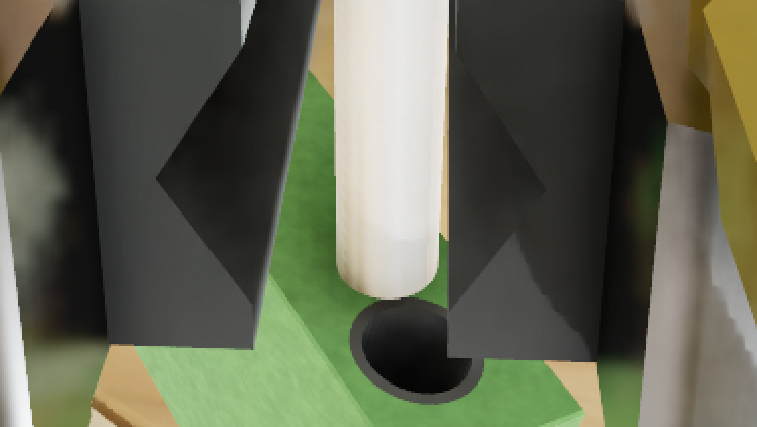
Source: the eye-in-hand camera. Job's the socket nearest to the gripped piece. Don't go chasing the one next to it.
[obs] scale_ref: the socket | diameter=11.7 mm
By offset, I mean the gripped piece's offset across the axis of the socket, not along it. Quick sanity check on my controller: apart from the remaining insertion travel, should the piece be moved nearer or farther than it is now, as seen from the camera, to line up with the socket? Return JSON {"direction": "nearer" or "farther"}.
{"direction": "nearer"}
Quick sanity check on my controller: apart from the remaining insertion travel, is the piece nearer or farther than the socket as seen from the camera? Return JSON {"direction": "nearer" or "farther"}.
{"direction": "farther"}
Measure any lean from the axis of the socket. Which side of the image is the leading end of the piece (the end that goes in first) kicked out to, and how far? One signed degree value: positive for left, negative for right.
-12°
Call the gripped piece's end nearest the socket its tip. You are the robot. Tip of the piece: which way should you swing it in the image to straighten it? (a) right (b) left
b
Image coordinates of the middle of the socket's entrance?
[416, 348]
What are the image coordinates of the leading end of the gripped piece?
[387, 266]
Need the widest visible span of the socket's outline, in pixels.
113 px
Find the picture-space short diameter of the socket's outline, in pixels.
83 px
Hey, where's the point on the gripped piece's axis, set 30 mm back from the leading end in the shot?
[390, 41]
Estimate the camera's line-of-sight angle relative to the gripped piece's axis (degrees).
46°
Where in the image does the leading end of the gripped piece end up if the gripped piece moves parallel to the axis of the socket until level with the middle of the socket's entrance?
[384, 277]
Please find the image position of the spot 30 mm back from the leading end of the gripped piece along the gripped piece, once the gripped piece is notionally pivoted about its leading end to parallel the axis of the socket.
[454, 51]
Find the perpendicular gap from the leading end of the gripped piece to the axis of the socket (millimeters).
10.2 mm
